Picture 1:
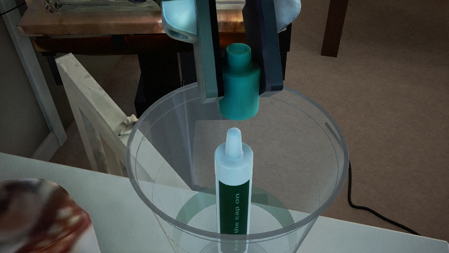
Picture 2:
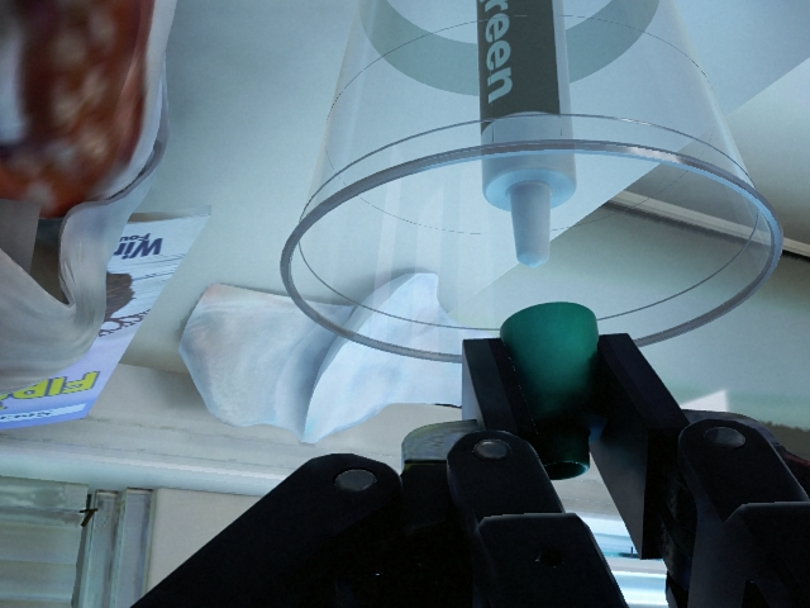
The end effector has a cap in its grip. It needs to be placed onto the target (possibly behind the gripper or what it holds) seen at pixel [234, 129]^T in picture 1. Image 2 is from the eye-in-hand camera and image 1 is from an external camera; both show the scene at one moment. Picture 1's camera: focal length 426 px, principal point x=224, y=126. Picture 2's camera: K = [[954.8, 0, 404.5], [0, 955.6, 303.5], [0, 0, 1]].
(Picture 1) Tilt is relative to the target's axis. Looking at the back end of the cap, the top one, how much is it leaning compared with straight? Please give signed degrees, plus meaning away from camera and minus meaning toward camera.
+5°
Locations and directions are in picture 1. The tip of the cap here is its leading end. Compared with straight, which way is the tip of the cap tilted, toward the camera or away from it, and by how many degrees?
Toward the camera, 5°
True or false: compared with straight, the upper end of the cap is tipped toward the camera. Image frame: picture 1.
False
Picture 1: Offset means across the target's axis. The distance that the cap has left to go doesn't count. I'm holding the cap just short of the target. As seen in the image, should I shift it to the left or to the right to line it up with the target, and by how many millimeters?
To the left, 1 mm
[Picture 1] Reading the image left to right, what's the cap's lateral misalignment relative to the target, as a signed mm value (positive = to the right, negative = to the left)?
+1 mm
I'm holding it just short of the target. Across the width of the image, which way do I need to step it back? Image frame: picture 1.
To the left.
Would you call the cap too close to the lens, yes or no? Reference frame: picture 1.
No
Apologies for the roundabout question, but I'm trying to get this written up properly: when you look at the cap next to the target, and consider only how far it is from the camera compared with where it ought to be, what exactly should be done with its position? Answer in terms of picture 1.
Move it closer to the camera
